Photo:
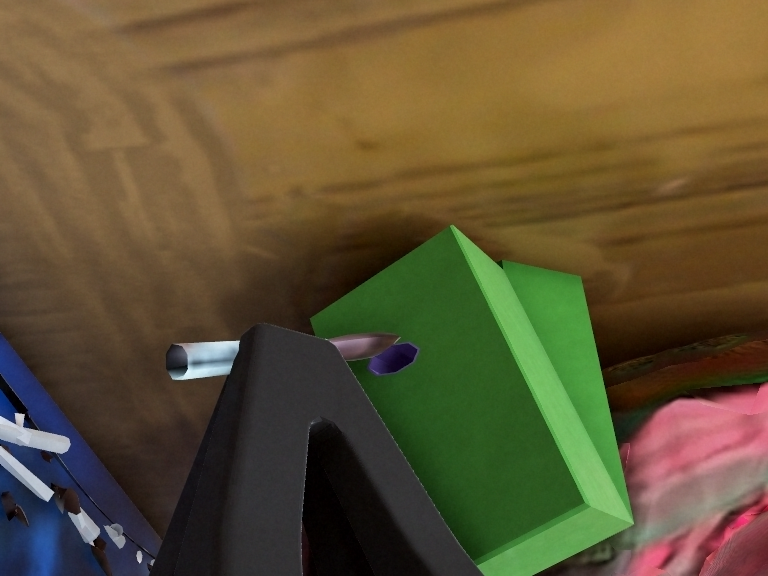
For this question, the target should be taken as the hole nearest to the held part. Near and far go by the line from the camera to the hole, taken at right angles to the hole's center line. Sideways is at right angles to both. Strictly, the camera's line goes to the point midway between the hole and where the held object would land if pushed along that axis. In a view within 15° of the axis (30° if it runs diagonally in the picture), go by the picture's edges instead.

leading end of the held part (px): [389, 345]
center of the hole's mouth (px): [392, 358]
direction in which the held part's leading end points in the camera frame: [0.64, 0.00, 0.77]
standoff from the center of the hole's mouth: 2.6 mm
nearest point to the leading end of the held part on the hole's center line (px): [385, 354]
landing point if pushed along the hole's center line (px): [397, 349]
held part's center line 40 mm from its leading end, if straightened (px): [230, 256]
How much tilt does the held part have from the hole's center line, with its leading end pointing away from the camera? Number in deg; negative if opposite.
0
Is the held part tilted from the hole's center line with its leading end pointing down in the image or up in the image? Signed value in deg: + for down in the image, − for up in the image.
-21
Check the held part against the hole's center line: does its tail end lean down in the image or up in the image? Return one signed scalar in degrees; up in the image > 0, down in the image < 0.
-21
